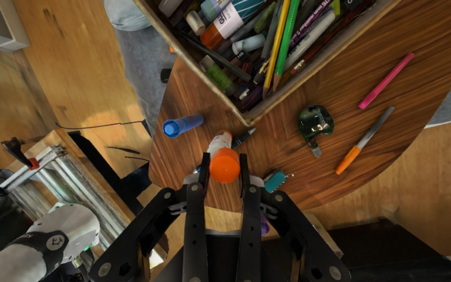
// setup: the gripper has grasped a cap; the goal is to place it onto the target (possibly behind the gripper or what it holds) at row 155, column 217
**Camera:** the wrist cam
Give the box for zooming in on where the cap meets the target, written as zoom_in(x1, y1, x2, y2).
zoom_in(180, 100, 280, 200)
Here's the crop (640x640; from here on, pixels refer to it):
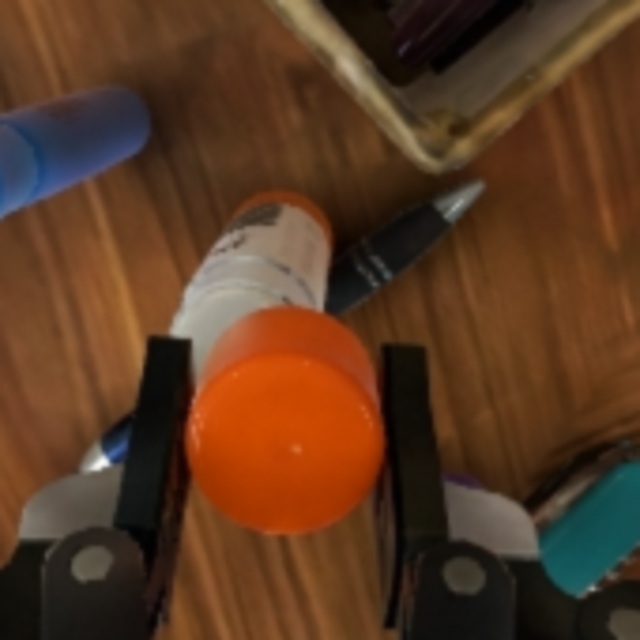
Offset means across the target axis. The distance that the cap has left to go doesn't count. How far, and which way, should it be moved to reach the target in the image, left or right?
9.5 mm left
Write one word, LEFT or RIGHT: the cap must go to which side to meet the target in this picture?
LEFT
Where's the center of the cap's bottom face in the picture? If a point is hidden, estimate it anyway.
(287, 387)
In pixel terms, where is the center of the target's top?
(236, 353)
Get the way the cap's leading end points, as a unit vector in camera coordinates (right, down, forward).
[-0.01, -0.22, 0.98]
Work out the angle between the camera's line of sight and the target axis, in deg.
19 degrees
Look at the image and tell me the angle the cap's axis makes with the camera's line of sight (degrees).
19 degrees
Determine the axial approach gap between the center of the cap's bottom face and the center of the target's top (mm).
11.6 mm
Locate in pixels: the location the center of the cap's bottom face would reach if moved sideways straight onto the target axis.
(229, 375)
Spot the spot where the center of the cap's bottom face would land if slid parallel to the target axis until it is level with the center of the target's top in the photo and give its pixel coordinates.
(291, 364)
